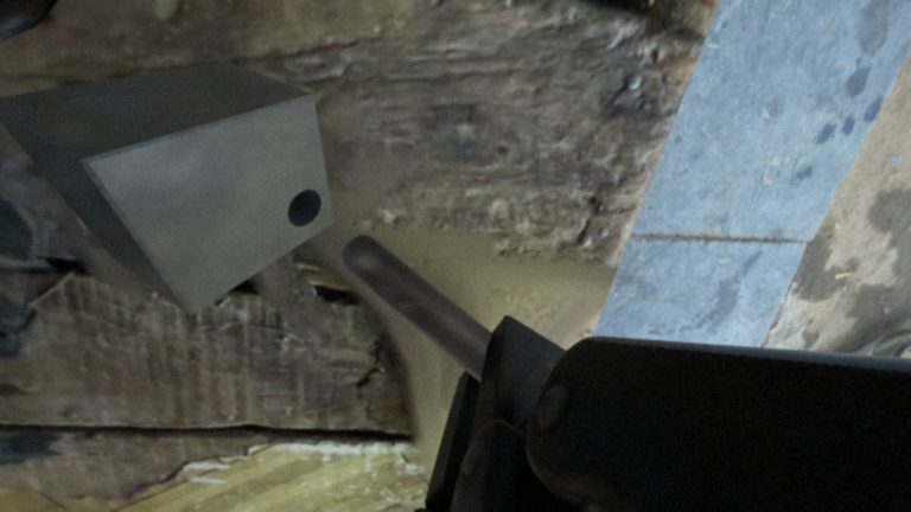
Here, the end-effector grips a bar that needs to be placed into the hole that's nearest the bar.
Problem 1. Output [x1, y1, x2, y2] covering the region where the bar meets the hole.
[160, 20, 530, 390]
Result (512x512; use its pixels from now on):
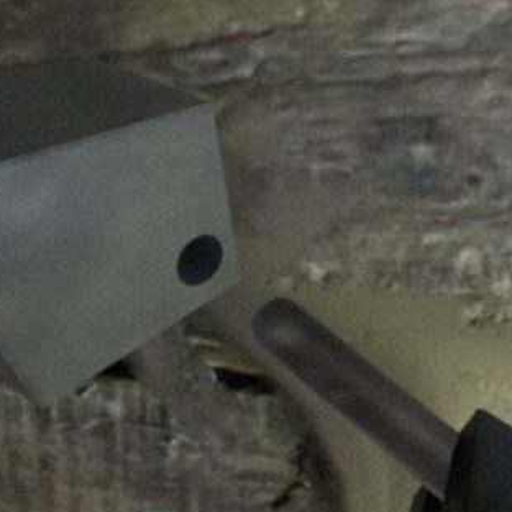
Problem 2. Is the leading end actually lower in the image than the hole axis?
Yes
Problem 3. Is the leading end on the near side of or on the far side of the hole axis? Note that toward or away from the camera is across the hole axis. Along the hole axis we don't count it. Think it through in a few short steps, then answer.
Leading end at (263, 312), hole at (200, 260)
Gap along the axis ≈ 27.1 mm
Pushed straight in, it lands at (175, 265)
Its miss has a component of 19.7 px to the near side
Scale that way ≈ 3.11 px/mm
Offset = 19.7 / 3.11 = 6.3 mm
Answer: Near side
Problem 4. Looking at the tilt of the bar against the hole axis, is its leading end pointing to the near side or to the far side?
Near side
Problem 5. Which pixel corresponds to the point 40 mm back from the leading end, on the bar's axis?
(405, 425)
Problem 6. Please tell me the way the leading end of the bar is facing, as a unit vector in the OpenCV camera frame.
[-0.79, -0.57, 0.23]
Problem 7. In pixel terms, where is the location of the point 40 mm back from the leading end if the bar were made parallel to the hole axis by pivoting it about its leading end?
(421, 396)
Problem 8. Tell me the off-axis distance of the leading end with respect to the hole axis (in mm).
7.4 mm
